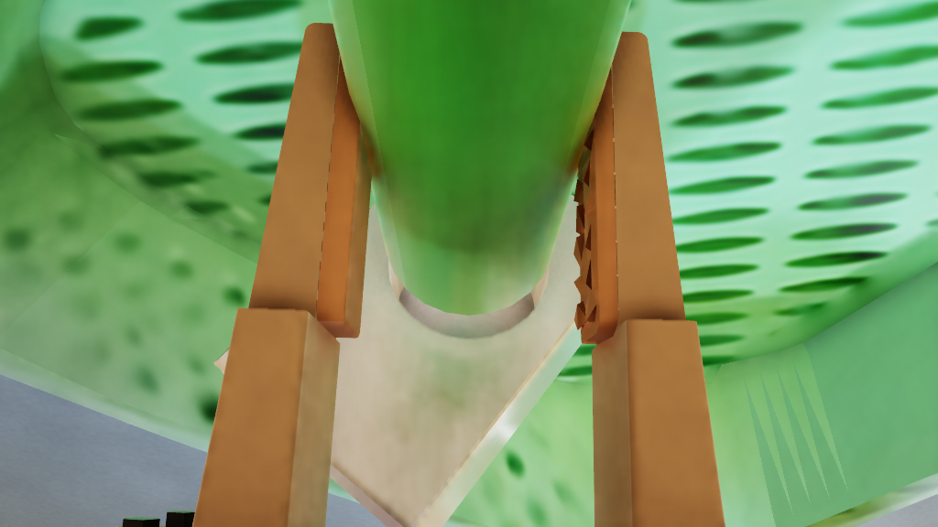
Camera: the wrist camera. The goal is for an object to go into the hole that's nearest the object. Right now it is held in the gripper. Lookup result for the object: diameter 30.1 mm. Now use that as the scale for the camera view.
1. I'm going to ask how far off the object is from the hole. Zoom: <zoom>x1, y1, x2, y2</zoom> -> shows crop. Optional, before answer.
<zoom>180, 0, 700, 520</zoom>
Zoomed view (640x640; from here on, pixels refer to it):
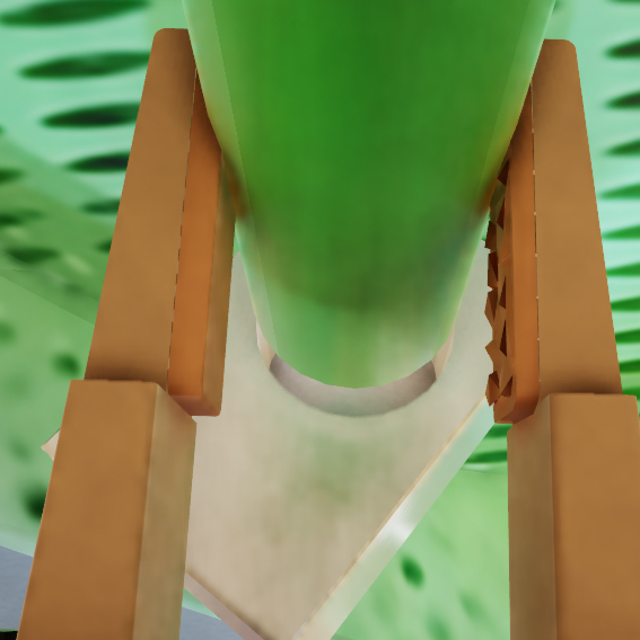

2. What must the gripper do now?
Swing the object's rear end 4.2° to the far side, pivoting on its leading end. Shift the object 3.7 mm to the far side. Then push it straight in.
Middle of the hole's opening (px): [355, 324]
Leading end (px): [356, 289]
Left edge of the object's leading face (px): [252, 284]
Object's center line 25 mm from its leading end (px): [359, 201]
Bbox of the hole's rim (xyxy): [256, 239, 454, 417]
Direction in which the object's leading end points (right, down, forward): [-0.01, 0.39, 0.92]
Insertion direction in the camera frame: [-0.03, 0.45, 0.89]
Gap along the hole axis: 18.3 mm
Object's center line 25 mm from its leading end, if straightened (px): [361, 189]
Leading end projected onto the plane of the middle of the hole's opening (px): [353, 343]
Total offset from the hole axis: 3.7 mm
